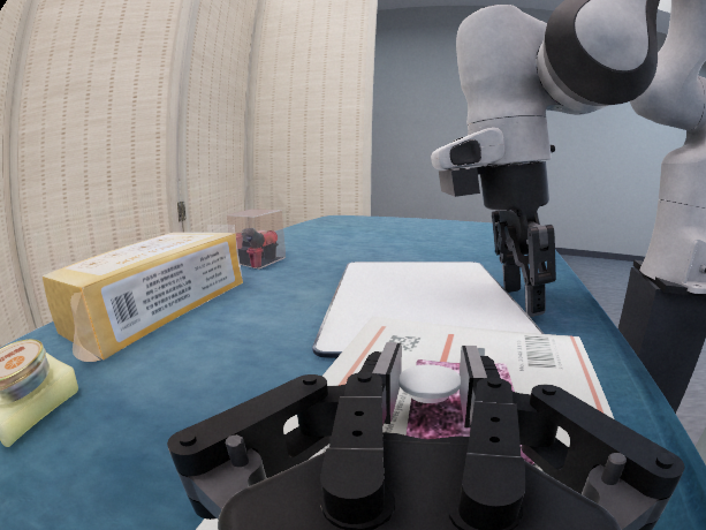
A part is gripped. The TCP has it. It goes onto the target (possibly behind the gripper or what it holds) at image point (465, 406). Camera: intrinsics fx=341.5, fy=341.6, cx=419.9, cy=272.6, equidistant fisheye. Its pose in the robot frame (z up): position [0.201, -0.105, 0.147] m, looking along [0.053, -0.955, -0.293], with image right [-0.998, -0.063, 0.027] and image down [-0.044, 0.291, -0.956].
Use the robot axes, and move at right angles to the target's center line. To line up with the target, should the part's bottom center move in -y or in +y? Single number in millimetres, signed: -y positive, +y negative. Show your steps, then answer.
Move right ≈ 17.8 mm, along [-1.00, 0.06, 0.00]
Move away from the camera ≈ 6.2 mm, along [-0.06, -1.00, 0.00]
y: 17.8 × 0.06 + 6.2 × -1.0 = -5.1 mm
Answer: 5.1
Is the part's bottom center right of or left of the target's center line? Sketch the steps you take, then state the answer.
Bottom at (429,393), target at (465,406)
Gap along the axis ≈ 11.3 mm
Pushed straight on, it lands at (428,411)
Its miss has a component of 36.2 px left
Scale that way ≈ 2.04 px/mm
Offset = 36.2 / 2.04 = 17.7 mm
Answer: Left
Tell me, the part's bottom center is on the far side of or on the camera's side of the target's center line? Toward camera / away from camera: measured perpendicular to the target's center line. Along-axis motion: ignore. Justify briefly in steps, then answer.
Bottom at (429,393), target at (465,406)
Gap along the axis ≈ 11.3 mm
Pushed straight on, it lands at (428,411)
Its miss has a component of 7.8 px towards the camera
Scale that way ≈ 1.27 px/mm
Offset = 7.8 / 1.27 = 6.1 mm
Answer: Camera's side
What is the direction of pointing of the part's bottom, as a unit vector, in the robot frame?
[-0.01, 0.14, -0.99]
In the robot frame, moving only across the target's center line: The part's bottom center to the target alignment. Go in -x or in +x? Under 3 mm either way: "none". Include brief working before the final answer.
Move right ≈ 17.8 mm, along [-1.00, 0.06, 0.00]
Move away from the camera ≈ 6.2 mm, along [-0.06, -1.00, 0.00]
x: 17.8 × -1.0 + 6.2 × -0.06 = -18.2 mm
Answer: -x
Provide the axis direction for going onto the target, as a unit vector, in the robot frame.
[0.00, 0.00, -1.00]
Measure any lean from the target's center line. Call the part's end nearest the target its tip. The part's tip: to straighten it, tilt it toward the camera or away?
Away, by 8°.
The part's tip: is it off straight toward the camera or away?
Toward, by 8°.
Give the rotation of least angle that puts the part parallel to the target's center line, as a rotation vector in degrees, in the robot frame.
[-8, 0, 0]
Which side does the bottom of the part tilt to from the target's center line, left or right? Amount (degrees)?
Right, 1°
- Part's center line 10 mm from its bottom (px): (430,374)
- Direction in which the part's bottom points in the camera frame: [-0.03, 0.99, 0.16]
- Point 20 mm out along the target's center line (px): (469,373)
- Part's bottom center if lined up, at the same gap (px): (467,388)
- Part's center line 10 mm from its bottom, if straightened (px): (430,375)
